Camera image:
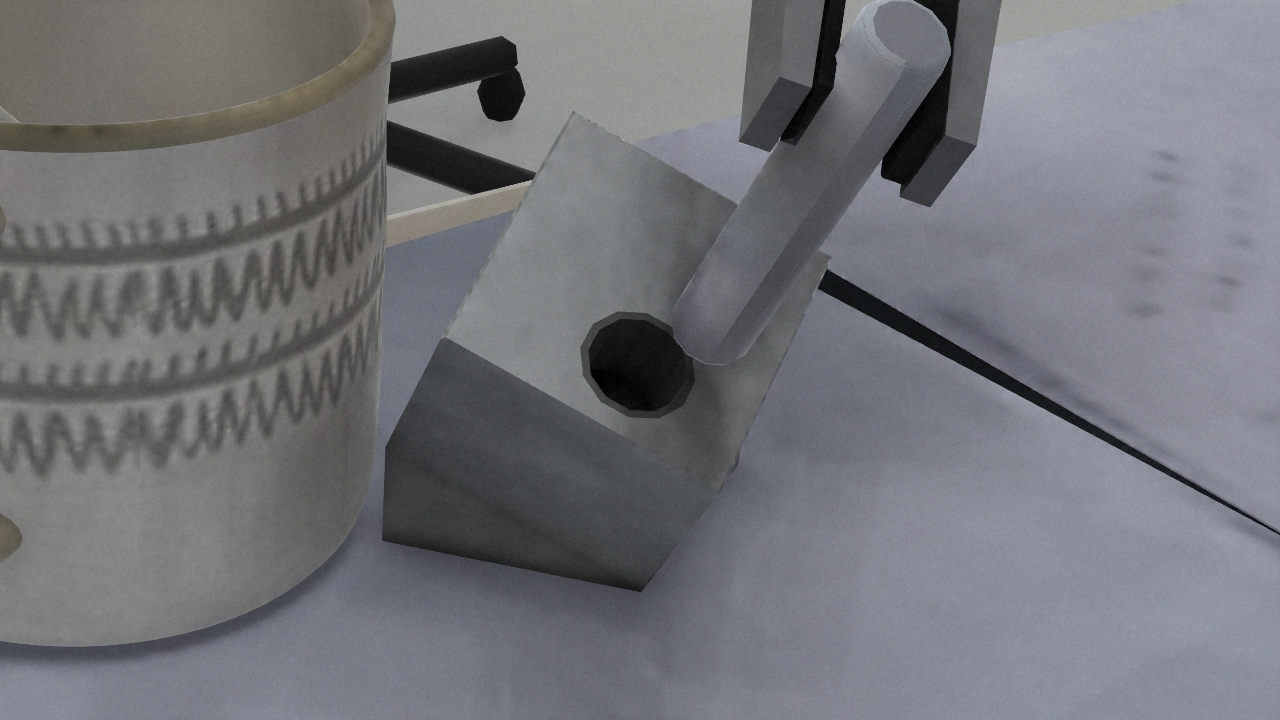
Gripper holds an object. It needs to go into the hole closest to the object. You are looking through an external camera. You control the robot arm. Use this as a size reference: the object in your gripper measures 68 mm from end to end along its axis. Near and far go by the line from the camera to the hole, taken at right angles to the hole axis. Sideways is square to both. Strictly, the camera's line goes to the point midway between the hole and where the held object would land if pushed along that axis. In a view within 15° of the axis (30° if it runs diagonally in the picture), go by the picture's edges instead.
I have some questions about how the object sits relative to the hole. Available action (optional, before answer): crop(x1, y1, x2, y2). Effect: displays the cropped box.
crop(460, 140, 860, 540)
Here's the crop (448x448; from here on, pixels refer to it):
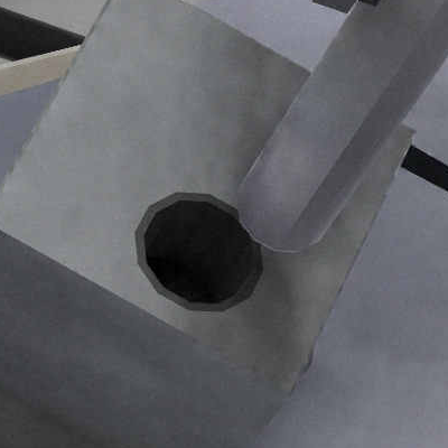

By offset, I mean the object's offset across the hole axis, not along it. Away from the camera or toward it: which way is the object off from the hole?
away

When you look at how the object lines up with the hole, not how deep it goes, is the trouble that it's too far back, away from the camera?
Yes

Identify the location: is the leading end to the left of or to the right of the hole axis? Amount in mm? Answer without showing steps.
right, 5 mm

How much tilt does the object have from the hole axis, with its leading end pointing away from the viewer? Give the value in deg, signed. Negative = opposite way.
-5

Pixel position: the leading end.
(277, 215)

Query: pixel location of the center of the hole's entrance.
(199, 251)

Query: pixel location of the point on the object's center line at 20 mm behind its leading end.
(336, 127)

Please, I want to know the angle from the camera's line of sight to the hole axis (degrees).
32°

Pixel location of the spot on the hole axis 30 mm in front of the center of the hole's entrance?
(276, 137)

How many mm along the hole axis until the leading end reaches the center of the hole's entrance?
11 mm

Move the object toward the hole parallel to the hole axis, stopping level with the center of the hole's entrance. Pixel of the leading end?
(250, 254)
